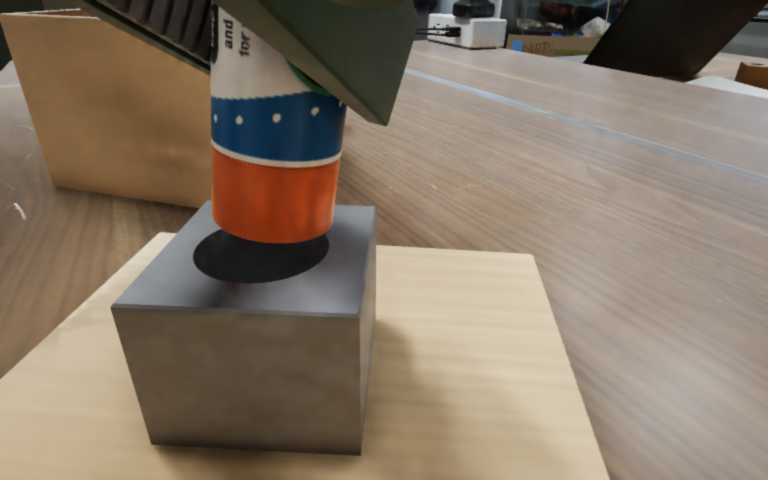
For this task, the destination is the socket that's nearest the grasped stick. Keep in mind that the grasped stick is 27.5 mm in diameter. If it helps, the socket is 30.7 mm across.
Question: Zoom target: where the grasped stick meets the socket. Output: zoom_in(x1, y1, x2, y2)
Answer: zoom_in(90, 60, 390, 360)
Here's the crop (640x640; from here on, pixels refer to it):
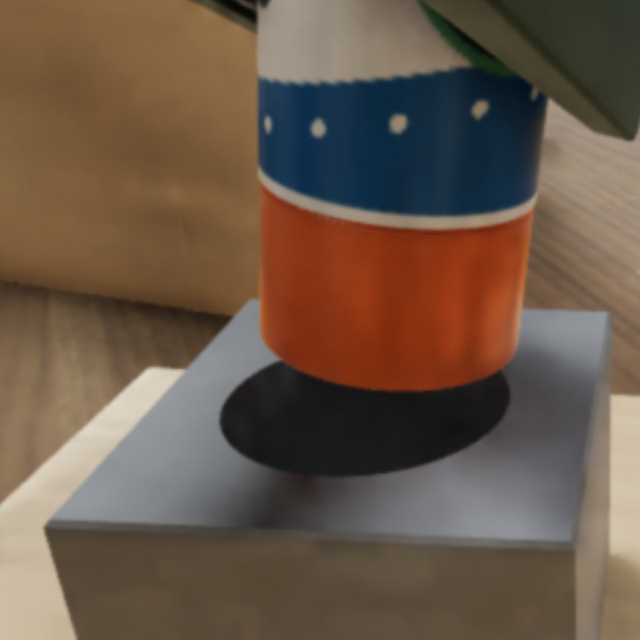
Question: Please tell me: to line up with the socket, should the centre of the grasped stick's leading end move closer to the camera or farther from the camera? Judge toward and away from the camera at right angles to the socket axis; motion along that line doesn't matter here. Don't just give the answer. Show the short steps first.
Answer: Leading end at (392, 333), socket at (368, 399)
Gap along the axis ≈ 6.4 mm
Pushed straight in, it lands at (397, 385)
Its miss has a component of 11.4 px farther from the camera
Scale that way ≈ 4.26 px/mm
Offset = 11.4 / 4.26 = 2.7 mm
Answer: Closer
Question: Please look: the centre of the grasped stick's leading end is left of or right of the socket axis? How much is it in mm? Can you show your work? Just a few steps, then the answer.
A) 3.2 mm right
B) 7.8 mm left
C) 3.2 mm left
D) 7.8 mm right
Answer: Leading end at (392, 333), socket at (368, 399)
Gap along the axis ≈ 6.4 mm
Pushed straight in, it lands at (397, 385)
Its miss has a component of 29.9 px right
Scale that way ≈ 9.31 px/mm
Offset = 29.9 / 9.31 = 3.2 mm
Answer: A
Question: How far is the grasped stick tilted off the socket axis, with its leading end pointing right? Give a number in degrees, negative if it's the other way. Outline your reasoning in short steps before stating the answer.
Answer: Leading end at (392, 333)
30 mm back along its center line: (409, 51)
If it were straight, that would be at (364, 49)
The difference has a component of 44.4 px right
At about 10.65 px/mm, that's 44.4 / 10.65 = 4.2 mm
Its back end leans asin(4.2 / 30) = 8° that way, so its leading end points left
Answer: -8
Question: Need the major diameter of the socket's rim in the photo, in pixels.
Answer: 291 px
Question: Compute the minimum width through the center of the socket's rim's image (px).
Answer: 135 px
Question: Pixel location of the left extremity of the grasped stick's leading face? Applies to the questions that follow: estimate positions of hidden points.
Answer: (260, 329)
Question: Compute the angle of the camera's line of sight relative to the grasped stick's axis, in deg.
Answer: 65 degrees
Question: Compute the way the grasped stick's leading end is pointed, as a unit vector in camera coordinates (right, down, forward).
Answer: [-0.15, 0.88, 0.44]
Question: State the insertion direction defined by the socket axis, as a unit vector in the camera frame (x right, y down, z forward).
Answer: [-0.02, 0.88, 0.47]
